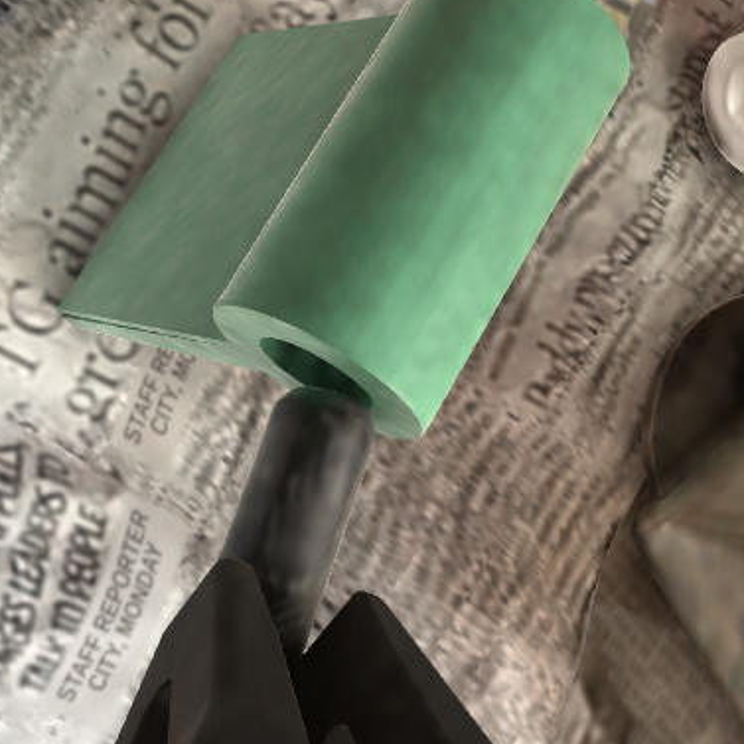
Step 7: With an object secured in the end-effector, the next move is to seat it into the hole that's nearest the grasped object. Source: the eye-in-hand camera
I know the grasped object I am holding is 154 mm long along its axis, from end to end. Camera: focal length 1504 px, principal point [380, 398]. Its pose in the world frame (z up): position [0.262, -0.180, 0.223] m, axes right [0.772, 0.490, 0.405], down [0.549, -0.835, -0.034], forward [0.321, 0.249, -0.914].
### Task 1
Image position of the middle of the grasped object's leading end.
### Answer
[330, 405]
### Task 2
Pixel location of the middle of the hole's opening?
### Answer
[316, 374]
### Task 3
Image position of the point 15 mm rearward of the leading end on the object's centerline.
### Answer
[290, 520]
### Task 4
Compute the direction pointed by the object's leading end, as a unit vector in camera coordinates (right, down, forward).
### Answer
[0.30, -0.88, 0.36]
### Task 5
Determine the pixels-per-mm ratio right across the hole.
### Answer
8.6
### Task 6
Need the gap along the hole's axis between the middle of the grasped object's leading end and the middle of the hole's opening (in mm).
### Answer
1 mm
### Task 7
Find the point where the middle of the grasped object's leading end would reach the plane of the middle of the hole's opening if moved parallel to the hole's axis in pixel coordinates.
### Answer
[335, 396]
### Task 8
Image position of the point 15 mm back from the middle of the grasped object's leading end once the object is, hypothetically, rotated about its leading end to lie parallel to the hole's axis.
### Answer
[266, 512]
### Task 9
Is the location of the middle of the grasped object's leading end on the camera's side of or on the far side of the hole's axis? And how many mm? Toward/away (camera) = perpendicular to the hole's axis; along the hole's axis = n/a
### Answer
far side, 5 mm
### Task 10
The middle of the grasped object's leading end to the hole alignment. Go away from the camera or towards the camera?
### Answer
towards
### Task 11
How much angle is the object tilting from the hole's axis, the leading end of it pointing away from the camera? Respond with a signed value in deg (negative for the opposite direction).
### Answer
8
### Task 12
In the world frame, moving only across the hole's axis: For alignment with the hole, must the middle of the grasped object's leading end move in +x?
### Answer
no
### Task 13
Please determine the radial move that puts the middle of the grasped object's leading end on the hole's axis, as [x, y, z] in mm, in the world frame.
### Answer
[-4.4, 0.0, 3.3]
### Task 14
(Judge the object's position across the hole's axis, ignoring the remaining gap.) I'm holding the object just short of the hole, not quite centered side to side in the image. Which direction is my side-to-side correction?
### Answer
Leftward.
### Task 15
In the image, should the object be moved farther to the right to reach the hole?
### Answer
No
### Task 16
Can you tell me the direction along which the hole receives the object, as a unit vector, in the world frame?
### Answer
[0.00, 1.00, 0.00]
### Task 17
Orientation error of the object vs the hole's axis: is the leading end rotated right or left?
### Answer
left
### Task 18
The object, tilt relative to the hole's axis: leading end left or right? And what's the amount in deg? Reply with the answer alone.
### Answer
left, 11 degrees
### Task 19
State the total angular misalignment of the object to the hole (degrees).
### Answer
13 degrees
